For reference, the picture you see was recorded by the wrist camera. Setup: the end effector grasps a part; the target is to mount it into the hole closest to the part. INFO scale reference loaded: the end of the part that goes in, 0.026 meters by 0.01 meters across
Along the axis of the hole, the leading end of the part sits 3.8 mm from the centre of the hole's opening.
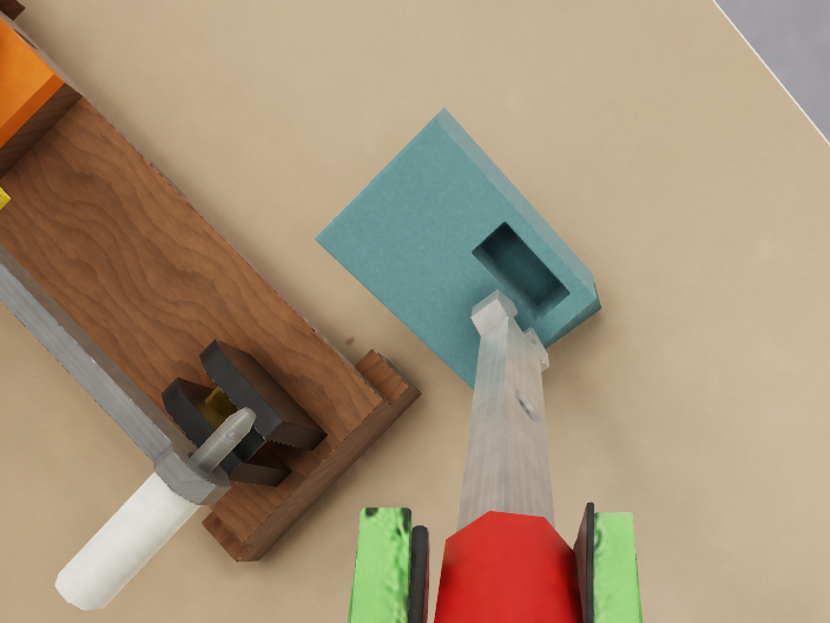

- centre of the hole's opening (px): [521, 273]
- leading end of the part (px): [510, 324]
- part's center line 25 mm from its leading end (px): [510, 349]
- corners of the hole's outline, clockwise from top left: [470, 252], [504, 220], [571, 293], [537, 321]
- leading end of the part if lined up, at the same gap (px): [521, 276]
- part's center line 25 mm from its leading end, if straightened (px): [508, 354]
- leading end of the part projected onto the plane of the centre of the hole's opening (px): [511, 320]
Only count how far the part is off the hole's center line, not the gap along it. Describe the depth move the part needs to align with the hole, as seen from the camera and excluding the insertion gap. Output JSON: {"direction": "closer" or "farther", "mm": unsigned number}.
{"direction": "closer", "mm": 16}
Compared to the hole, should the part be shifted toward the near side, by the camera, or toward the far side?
Toward the near side, 16 mm.
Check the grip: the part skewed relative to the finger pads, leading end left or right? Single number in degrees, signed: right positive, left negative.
1
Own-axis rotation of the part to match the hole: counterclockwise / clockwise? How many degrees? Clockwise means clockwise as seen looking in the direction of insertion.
6° counterclockwise
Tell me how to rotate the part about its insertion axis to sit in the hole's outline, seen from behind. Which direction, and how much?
Counterclockwise, 6 degrees
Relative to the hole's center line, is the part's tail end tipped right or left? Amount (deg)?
1° right
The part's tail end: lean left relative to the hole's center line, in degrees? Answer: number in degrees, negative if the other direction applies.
-1
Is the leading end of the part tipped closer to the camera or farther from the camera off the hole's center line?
farther
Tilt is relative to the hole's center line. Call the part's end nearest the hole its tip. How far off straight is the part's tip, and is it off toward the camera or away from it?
4°, away from the camera
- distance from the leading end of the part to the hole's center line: 16 mm
